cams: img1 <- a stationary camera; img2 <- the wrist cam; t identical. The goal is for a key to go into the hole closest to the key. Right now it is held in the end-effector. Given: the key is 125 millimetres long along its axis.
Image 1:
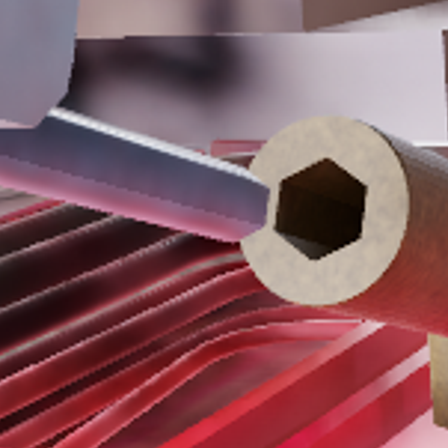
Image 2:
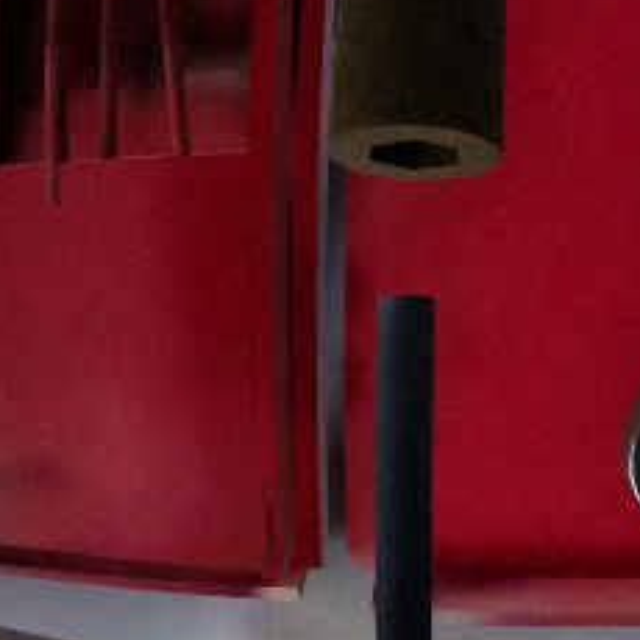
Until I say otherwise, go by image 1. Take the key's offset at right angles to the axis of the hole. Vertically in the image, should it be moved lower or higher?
Higher
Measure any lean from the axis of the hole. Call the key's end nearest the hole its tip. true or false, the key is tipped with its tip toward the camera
false
